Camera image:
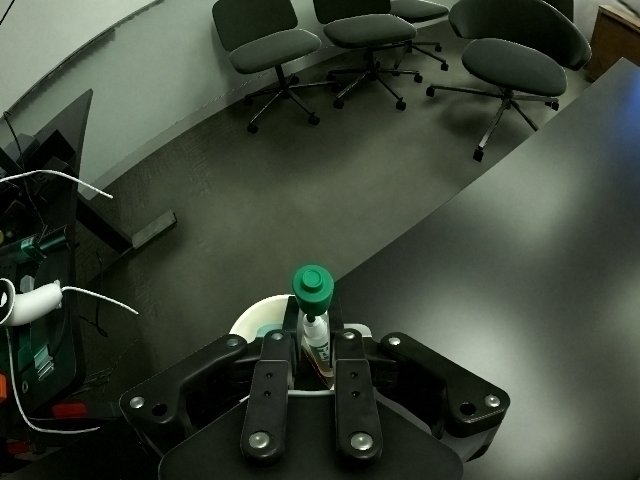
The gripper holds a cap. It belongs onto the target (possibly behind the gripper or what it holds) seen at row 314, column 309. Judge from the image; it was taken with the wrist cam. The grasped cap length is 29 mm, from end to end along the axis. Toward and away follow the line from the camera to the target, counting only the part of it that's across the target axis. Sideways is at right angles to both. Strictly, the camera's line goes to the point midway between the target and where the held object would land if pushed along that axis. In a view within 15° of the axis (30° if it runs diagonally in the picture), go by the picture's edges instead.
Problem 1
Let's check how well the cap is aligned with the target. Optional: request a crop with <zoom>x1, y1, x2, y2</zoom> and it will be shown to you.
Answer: <zoom>260, 260, 360, 360</zoom>
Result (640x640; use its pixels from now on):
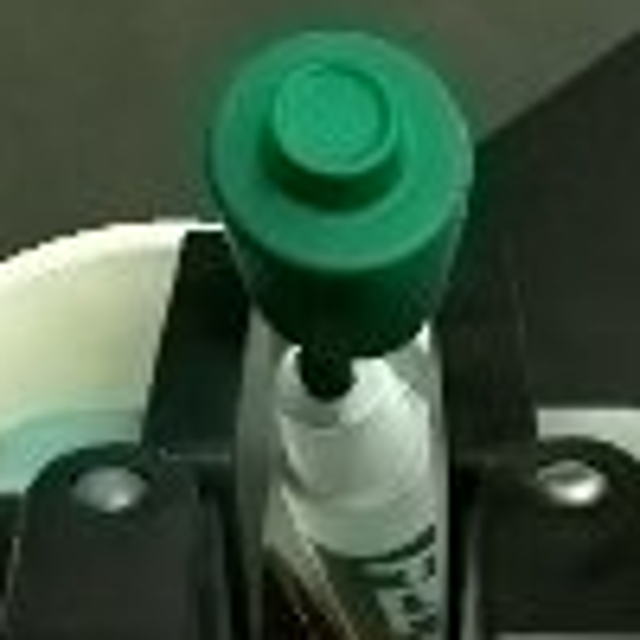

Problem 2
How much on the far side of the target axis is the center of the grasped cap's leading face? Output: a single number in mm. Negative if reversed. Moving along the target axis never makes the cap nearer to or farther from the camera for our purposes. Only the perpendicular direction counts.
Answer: -7

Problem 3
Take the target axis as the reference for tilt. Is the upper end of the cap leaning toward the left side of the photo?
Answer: No

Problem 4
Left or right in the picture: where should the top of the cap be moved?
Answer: Left
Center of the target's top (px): x=317, y=347
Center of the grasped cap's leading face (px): x=344, y=267
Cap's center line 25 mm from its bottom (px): x=334, y=128
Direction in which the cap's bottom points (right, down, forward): [0.01, 0.56, 0.83]
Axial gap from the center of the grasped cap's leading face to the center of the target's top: 27 mm
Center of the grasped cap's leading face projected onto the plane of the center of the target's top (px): x=402, y=372
